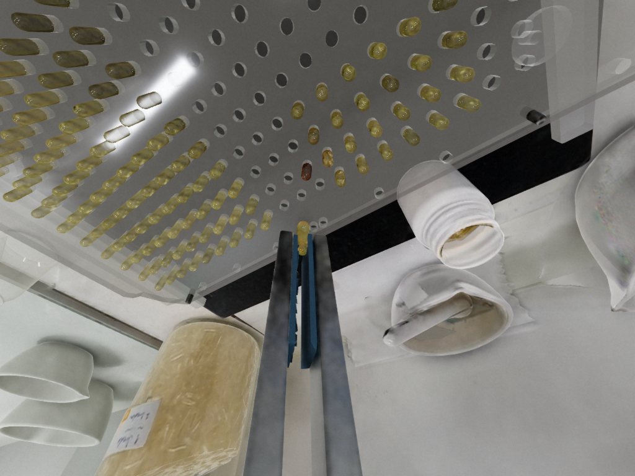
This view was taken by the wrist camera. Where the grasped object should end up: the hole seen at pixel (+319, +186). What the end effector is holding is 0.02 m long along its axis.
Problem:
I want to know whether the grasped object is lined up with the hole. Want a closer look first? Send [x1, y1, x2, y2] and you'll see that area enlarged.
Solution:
[240, 160, 370, 290]
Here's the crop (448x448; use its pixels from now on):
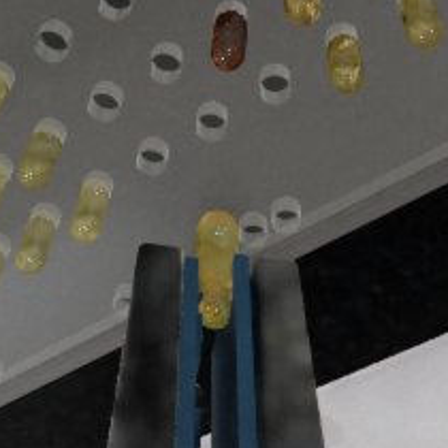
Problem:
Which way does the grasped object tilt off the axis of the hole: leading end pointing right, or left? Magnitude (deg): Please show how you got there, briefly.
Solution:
Leading end at [218, 215]
10 mm back along its center line: [216, 268]
If it were straight, that would be at [214, 257]
The difference has a component of 1.4 px right
At about 7.25 px/mm, that's 1.4 / 7.25 = 0.2 mm
Its tail end leans asin(0.2 / 10) = 1° that way, so its leading end points left
Final answer: Left, 1 degree
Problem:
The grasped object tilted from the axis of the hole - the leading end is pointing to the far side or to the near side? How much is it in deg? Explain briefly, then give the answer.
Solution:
Leading end at [218, 215]
10 mm back along its center line: [216, 268]
If it were straight, that would be at [214, 257]
The difference has a component of 11.9 px to the far side
At about 5.63 px/mm, that's 11.9 / 5.63 = 2.1 mm
Its tail end leans asin(2.1 / 10) = 12° that way, so its leading end points to the near side
Final answer: Near side, 12 degrees
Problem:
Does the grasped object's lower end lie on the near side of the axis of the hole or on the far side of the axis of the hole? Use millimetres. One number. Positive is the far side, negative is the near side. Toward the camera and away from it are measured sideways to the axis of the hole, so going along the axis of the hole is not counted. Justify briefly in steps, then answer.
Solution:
Leading end at [218, 215], hole at [275, 90]
Gap along the axis ≈ 49.4 mm
Pushed straight in, it lands at [230, 65]
Its miss has a component of 22.7 px to the near side
Scale that way ≈ 4.73 px/mm
Offset = 22.7 / 4.73 = 4.8 mm
Final answer: -4.8
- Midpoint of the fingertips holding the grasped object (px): [209, 305]
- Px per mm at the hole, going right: 5.1
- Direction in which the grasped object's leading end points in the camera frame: [-0.01, -0.78, 0.62]
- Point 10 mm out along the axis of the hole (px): [275, 115]
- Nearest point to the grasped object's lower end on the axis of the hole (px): [276, 243]
